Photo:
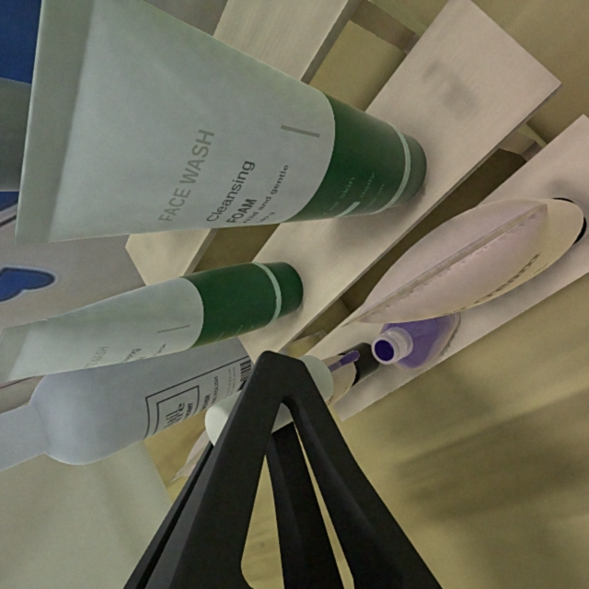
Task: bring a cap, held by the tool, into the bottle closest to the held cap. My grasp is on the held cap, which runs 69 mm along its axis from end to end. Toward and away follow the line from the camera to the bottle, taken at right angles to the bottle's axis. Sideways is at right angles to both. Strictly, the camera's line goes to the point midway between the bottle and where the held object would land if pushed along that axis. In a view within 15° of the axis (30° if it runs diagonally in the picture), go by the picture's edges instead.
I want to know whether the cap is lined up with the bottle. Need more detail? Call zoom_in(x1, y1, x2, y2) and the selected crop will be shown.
zoom_in(320, 270, 430, 380)
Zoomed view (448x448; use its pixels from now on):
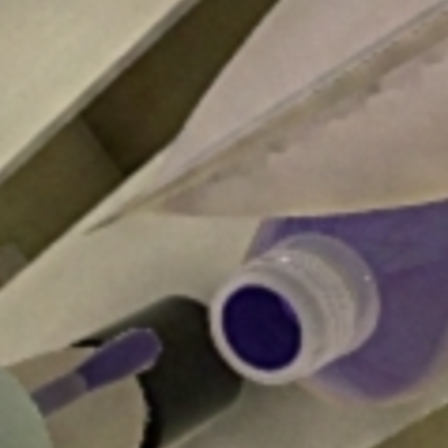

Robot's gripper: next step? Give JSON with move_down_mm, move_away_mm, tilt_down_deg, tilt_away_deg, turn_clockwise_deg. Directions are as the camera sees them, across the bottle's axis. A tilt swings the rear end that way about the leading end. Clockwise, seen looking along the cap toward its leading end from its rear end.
{"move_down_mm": 4.1, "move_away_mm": -2.6, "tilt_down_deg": 0, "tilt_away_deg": 0, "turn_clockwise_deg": 0}

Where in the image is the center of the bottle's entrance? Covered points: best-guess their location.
(260, 328)

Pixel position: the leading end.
(147, 343)

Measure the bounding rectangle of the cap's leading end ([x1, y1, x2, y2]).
[130, 324, 165, 362]

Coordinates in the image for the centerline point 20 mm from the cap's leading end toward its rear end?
(25, 412)

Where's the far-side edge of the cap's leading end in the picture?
(133, 351)

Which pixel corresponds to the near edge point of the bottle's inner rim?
(293, 310)

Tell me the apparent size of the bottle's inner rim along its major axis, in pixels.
91 px

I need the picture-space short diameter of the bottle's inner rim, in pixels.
73 px

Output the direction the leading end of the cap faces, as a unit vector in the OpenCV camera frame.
[0.65, -0.19, 0.73]

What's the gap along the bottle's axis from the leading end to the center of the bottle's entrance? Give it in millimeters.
14 mm
